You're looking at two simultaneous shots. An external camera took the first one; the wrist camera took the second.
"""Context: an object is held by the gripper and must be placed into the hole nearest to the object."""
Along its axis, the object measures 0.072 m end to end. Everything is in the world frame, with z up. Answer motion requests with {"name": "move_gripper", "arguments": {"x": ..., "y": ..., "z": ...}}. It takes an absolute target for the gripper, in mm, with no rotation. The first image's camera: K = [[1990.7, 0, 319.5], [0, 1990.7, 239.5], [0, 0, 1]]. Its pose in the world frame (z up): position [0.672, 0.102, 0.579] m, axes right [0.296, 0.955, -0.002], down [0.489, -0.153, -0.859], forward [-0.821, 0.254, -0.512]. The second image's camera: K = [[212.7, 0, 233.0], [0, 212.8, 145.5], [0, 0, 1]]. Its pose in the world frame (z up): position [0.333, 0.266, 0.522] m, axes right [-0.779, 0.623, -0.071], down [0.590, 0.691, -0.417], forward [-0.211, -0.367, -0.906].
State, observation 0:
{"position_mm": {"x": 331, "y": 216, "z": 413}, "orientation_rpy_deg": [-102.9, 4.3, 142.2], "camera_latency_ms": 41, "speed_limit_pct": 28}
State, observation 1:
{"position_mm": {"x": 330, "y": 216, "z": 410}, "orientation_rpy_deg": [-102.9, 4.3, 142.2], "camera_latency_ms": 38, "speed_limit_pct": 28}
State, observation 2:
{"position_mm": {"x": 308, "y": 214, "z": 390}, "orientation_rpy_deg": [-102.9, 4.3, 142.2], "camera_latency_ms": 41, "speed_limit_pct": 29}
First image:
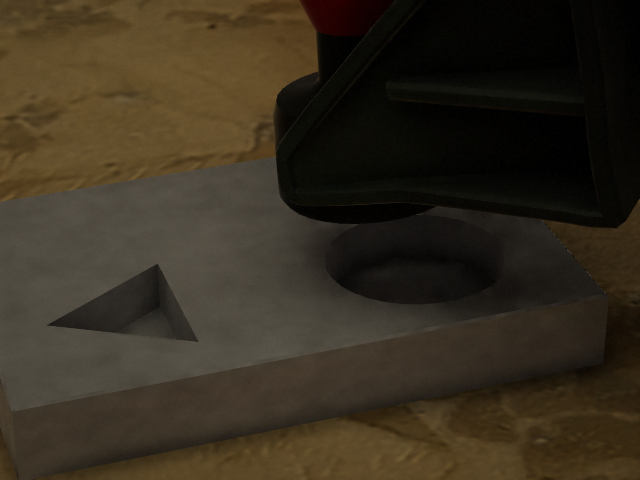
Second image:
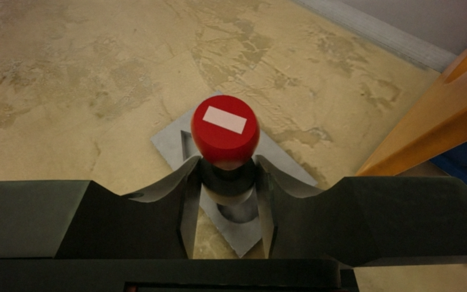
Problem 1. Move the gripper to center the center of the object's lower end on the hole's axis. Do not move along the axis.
{"name": "move_gripper", "arguments": {"x": 308, "y": 225, "z": 390}}
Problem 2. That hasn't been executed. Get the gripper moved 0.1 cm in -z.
{"name": "move_gripper", "arguments": {"x": 308, "y": 214, "z": 389}}
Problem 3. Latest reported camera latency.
41 ms
